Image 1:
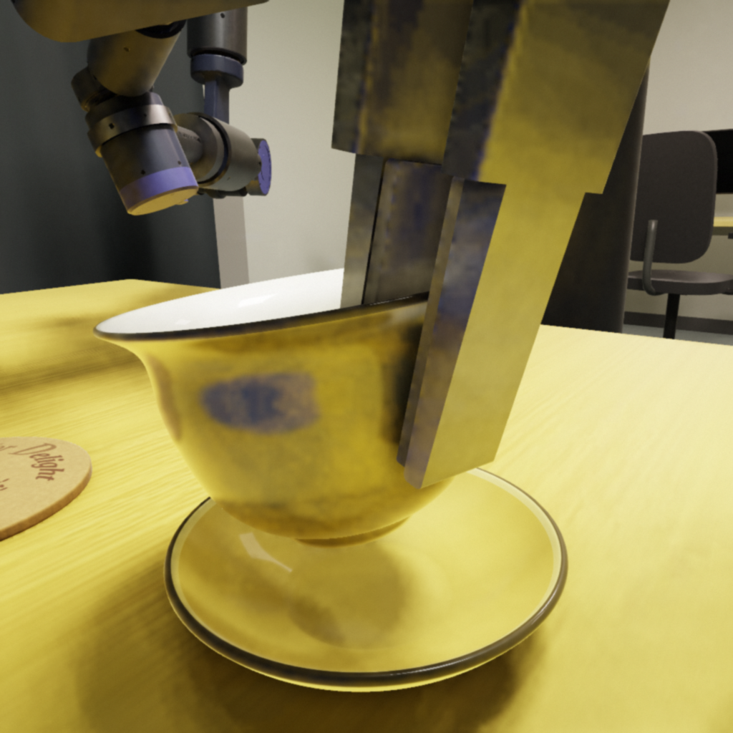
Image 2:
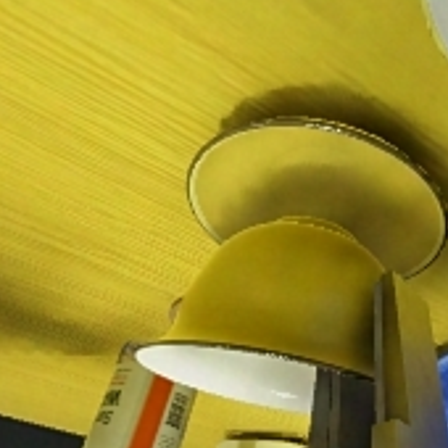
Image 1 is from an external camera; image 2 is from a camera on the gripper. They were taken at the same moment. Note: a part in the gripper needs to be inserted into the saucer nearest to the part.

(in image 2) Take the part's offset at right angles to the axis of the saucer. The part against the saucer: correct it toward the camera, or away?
toward the camera

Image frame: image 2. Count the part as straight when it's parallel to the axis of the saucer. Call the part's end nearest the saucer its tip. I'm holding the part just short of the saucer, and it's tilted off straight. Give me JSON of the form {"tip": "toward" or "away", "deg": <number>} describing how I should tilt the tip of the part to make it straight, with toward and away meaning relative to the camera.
{"tip": "away", "deg": 8}

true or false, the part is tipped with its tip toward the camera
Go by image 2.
true

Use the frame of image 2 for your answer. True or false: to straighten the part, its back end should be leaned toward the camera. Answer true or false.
true
